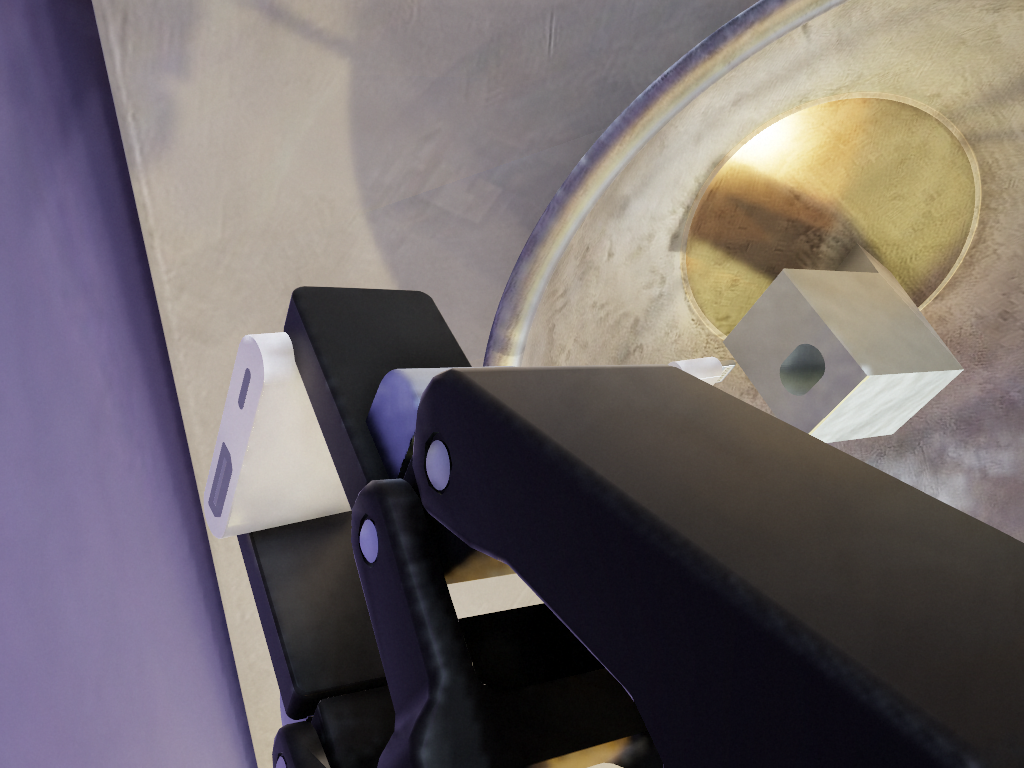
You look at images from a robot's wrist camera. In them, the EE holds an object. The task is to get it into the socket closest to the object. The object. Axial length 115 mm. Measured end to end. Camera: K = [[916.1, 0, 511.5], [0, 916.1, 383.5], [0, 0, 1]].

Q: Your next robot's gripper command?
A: Tilt the object's rear end 3.5° toward the top of the picture and 3.3° further from the camera, pivoting on its leading end. Move the object 4 mm nearer to the camera. Then push it straight in.

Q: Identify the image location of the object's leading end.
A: x=727, y=370

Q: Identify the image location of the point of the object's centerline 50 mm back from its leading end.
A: x=563, y=395

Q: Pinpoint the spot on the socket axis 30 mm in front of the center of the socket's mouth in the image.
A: x=714, y=374

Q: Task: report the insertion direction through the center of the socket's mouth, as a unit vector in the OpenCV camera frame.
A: [0.81, -0.04, 0.59]

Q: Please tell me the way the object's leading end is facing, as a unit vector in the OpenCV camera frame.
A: [0.77, -0.10, 0.63]

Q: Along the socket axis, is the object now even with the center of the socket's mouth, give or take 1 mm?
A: No

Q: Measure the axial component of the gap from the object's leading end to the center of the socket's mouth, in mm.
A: 22 mm

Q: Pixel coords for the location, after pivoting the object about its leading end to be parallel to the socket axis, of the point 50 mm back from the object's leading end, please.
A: x=552, y=380

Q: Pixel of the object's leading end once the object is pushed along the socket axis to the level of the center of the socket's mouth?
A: x=789, y=367
